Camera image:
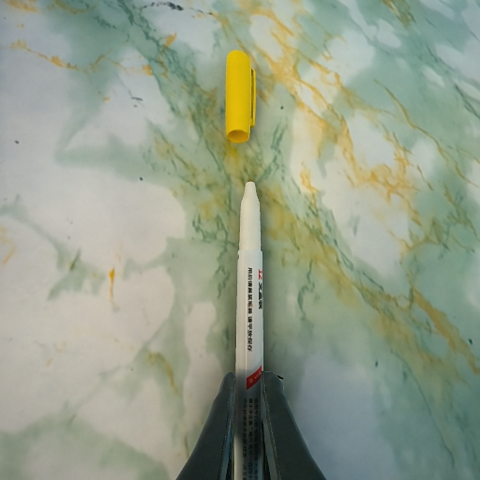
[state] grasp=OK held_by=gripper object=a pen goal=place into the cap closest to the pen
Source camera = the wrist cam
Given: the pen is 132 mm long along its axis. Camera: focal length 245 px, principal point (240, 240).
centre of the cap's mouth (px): (237, 136)
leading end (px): (250, 178)
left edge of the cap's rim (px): (227, 136)
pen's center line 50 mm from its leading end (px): (249, 294)
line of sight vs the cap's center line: 55 degrees
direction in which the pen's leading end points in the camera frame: [0.01, -0.98, 0.21]
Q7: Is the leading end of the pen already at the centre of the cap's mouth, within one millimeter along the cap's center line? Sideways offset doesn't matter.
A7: no
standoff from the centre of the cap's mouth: 1.97 cm
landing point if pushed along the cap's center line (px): (250, 138)
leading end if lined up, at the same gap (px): (237, 177)
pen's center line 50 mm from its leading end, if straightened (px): (250, 294)
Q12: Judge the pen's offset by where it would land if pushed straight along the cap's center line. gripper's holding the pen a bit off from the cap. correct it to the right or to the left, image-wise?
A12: to the left
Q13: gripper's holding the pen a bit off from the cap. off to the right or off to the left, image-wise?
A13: to the right
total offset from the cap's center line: 0.59 cm
